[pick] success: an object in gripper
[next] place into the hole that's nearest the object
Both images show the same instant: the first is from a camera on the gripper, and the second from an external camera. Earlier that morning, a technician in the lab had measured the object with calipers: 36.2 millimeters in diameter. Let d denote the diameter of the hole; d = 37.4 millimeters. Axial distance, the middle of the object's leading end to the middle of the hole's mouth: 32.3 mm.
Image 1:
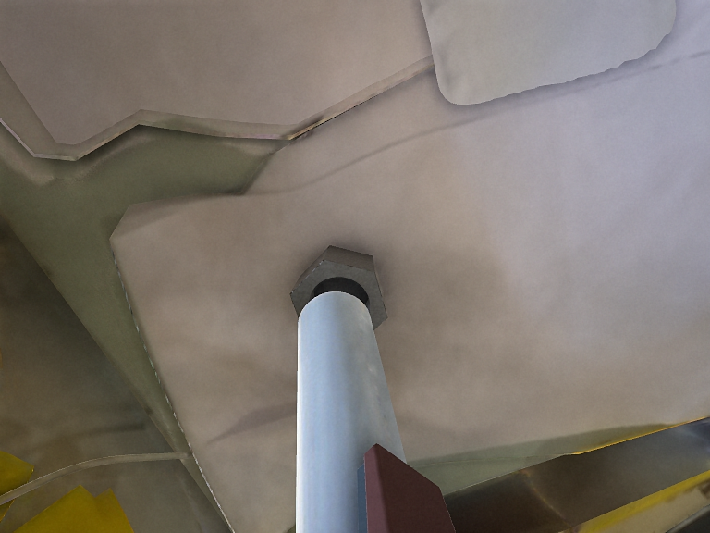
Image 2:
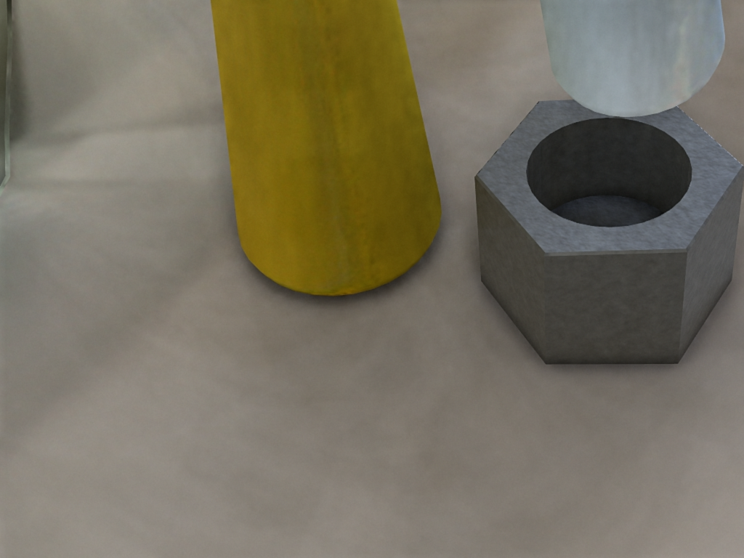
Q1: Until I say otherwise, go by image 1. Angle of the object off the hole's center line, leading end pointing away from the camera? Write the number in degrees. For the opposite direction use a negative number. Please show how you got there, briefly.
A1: If it were straight, the object would be seen about 26° from end-on
It's seen about 32° from end-on
Its rear end leans 32 - 26 = 6° further from the camera, so its leading end points nearer to the camera
Answer: -6

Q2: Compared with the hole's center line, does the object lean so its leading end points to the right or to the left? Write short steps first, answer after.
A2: Leading end at (334, 320)
50 mm back along its center line: (342, 391)
If it were straight, that would be at (323, 379)
The difference has a component of 20.8 px to the right
At about 2.7 px/mm, that's 20.8 / 2.7 = 7.7 mm
Its rear end leans asin(7.7 / 50) = 9° that way, so its leading end points to the left
Answer: Left

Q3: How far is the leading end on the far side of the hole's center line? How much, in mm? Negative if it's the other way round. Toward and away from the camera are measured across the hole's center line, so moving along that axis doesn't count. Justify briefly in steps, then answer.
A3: Image 1: leading end at (334, 320), hole at (339, 306)
Image 2: leading end at (638, 59), hole at (608, 170)
Let g be the gap along the axis, d the offset away from image 1's camera, and s the offset to the right in image 1
s ≈ -1.2 mm
In image 1 it looks 7.5 mm out along the axis: 0.39 g + 0.92 d + 0.01 s = 7.5
In image 2 it looks 23.5 mm out along the axis: 0.75 g + 0.25 d - 0.62 s = 23.5
Solving: g = 32.2 mm, d = -5.5 mm
Answer: -5.5

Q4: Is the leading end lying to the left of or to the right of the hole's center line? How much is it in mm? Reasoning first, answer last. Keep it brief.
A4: Leading end at (334, 320), hole at (339, 306)
Gap along the axis ≈ 32.3 mm
Pushed straight in, it lands at (338, 297)
Its miss has a component of 2.0 px to the left
Scale that way ≈ 1.66 px/mm
Offset = 2.0 / 1.66 = 1.2 mm
Answer: Left, 1.2 mm
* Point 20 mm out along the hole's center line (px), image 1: (336, 320)
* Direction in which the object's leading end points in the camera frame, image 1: [-0.12, -0.38, 0.92]
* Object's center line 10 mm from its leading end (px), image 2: (632, 24)
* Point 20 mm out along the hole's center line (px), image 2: (610, 102)
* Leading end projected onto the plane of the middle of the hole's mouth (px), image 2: (633, 173)

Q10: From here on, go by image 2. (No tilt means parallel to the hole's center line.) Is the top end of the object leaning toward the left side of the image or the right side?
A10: Left side

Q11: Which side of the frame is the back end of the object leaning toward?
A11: Left
